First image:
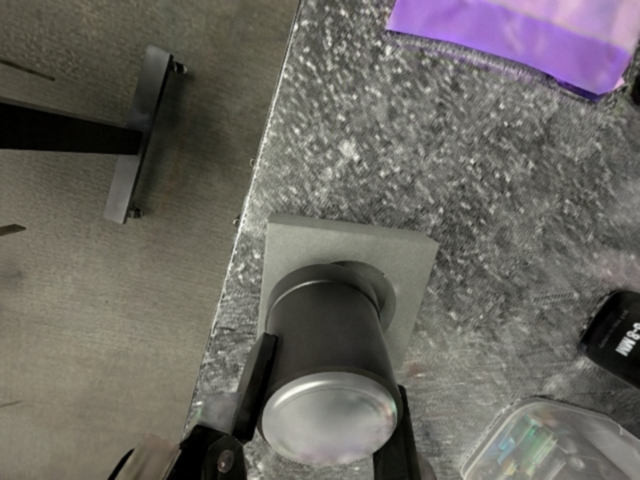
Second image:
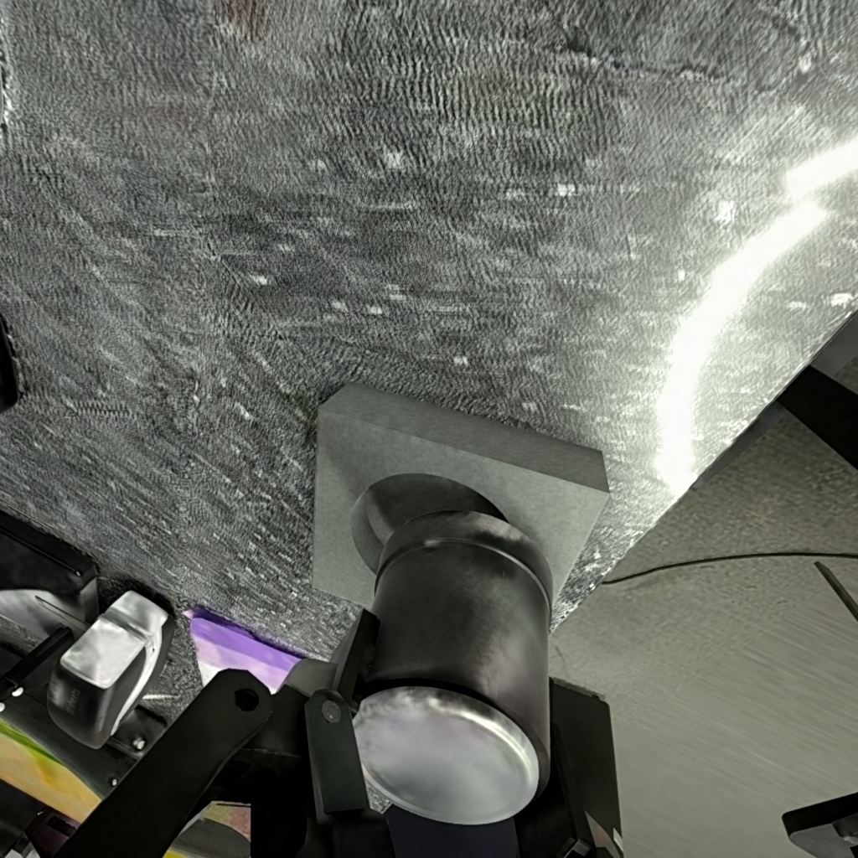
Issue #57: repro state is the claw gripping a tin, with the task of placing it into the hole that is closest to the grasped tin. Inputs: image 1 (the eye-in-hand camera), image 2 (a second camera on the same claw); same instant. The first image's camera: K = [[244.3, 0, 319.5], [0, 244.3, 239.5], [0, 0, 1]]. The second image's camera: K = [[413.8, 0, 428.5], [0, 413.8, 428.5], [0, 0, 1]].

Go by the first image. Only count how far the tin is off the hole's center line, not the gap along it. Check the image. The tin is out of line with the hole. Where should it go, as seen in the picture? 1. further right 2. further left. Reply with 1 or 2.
1
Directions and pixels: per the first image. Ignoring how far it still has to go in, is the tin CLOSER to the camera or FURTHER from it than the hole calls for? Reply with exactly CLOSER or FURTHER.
CLOSER
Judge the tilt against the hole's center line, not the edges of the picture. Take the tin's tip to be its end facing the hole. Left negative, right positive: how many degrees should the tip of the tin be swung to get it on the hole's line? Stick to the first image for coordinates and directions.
-5°
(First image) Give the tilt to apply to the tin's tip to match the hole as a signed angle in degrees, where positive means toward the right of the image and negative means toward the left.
-5°
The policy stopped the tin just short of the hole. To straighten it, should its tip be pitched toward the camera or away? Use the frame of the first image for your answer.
Its tip should be pitched away from the camera.
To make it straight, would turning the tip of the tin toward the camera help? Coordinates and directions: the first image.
No
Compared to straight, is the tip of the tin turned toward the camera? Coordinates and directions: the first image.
Yes
